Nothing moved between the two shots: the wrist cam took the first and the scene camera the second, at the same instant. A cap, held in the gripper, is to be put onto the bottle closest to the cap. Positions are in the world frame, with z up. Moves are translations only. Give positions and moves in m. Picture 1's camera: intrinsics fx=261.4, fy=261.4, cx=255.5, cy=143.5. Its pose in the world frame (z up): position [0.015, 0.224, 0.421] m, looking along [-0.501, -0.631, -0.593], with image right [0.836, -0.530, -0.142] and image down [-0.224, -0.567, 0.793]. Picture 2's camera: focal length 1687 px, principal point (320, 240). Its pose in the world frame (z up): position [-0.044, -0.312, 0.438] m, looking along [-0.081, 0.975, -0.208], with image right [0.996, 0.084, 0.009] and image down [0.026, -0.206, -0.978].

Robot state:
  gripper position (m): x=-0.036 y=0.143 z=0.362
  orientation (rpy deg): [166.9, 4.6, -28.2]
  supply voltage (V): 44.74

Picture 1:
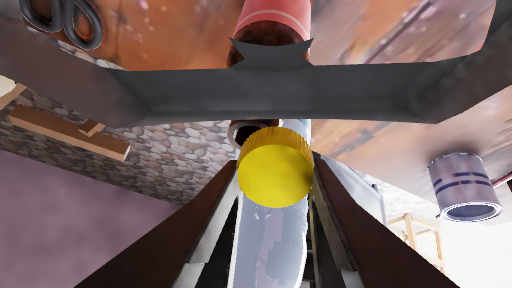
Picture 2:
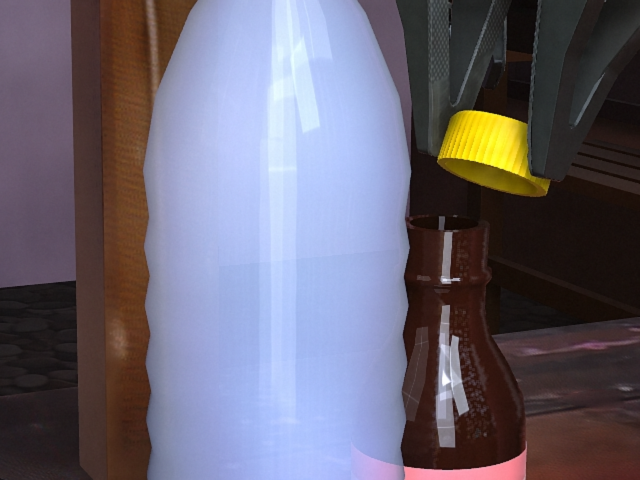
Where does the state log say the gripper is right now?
x=-0.036 y=0.143 z=0.362

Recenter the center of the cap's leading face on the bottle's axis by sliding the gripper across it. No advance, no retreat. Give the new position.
x=-0.049 y=0.145 z=0.362
